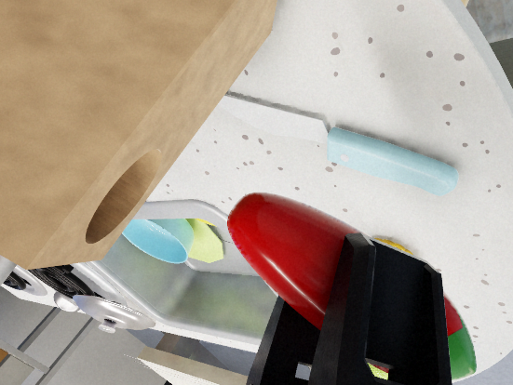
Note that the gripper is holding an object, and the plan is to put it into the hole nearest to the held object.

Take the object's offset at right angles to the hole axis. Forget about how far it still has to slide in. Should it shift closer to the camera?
No

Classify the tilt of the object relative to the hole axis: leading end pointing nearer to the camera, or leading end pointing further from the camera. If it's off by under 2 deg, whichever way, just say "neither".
Nearer

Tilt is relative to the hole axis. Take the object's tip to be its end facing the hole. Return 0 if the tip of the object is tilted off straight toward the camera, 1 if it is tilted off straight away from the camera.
0

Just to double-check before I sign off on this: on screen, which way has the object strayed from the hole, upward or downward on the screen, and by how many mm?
Upward, 13.2 mm

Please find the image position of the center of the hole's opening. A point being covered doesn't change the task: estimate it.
x=126, y=196

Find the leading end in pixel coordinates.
x=234, y=205

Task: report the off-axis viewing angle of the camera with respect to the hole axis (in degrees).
76 deg

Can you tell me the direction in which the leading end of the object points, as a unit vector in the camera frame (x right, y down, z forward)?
[-0.78, -0.57, -0.27]

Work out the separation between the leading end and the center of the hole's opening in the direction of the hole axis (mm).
25.2 mm

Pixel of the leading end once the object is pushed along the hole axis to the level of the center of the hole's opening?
x=146, y=147

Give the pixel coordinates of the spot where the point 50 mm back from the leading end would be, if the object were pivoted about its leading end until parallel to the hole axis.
x=390, y=309
